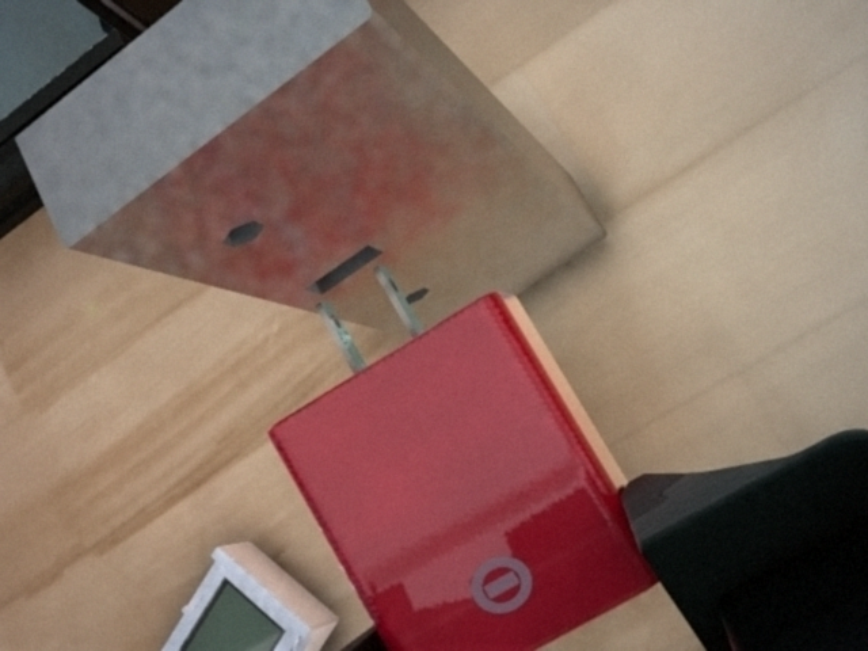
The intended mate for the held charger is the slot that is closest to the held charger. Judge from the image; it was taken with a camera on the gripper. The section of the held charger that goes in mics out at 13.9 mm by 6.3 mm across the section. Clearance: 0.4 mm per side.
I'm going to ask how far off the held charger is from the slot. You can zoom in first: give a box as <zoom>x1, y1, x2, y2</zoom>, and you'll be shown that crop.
<zoom>230, 200, 610, 580</zoom>
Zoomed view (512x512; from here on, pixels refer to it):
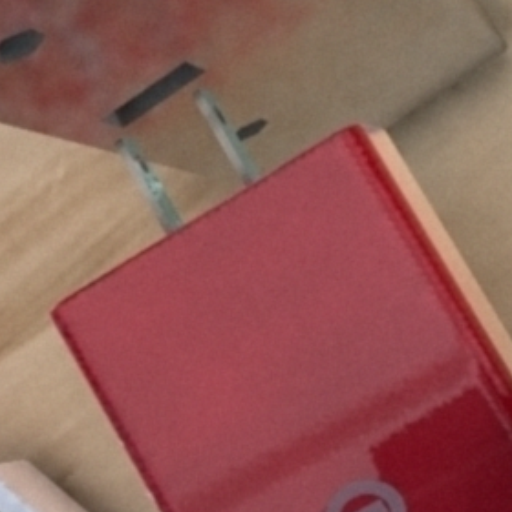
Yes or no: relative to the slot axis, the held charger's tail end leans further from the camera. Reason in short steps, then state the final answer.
If it were straight, the held charger would be seen about 69° from end-on
It's seen about 79° from end-on
Its tail end leans 79 - 69 = 10° further from the camera, so its leading end points nearer to the camera
Final answer: Yes
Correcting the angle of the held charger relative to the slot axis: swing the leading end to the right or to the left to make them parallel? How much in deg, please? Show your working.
Leading end at (161, 115)
50 mm back along its center line: (349, 437)
If it were straight, that would be at (337, 443)
The difference has a component of 13.7 px to the right
At about 7.78 px/mm, that's 13.7 / 7.78 = 1.8 mm
Its tail end leans asin(1.8 / 50) = 2° that way, so its leading end points to the left
Final answer: 2° right
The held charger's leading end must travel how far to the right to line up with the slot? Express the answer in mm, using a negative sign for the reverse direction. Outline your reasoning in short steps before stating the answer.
Leading end at (161, 115), slot at (153, 96)
Gap along the axis ≈ 3.2 mm
Pushed straight in, it lands at (151, 95)
Its miss has a component of 1.8 px to the left
Scale that way ≈ 7.33 px/mm
Offset = 1.8 / 7.33 = 0.2 mm
Final answer: 0.2
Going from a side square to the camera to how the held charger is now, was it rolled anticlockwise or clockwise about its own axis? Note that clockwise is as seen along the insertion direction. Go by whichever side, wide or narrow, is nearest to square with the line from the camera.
Anticlockwise
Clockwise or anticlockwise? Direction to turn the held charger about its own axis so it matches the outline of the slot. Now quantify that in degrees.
4° anticlockwise
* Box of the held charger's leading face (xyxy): [112, 86, 209, 142]
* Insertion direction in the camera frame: [-0.46, -0.84, 0.28]
